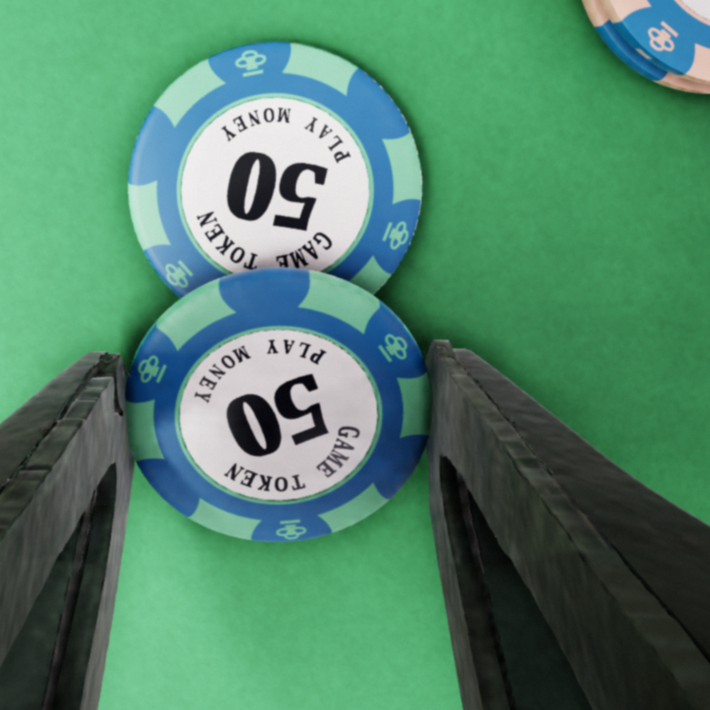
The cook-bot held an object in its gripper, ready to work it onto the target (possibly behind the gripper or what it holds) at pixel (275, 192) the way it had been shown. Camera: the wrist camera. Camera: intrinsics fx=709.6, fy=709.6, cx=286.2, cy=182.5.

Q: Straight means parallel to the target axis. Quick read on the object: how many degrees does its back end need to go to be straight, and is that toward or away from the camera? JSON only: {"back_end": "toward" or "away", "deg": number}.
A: {"back_end": "toward", "deg": 7.6}
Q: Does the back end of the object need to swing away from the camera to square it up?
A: No
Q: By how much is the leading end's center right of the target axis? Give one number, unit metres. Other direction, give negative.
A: 0.0000
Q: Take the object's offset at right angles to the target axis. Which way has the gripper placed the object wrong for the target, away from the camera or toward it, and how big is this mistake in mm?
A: Away from the camera, 27.2 mm.
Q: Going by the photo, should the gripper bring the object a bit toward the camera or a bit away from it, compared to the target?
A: A bit toward the camera, 27.2 mm.
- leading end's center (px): (278, 403)
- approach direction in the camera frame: [-0.02, -0.16, 0.99]
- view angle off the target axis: 10.1 degrees
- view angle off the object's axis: 34.2 degrees
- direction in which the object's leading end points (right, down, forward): [-0.02, -0.29, 0.96]
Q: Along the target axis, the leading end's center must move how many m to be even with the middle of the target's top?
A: Hard to tell from nearly end-on: roughly 0.0000 to 0.0090 m. A look from the side would help.
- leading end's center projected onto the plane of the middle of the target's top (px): (278, 383)
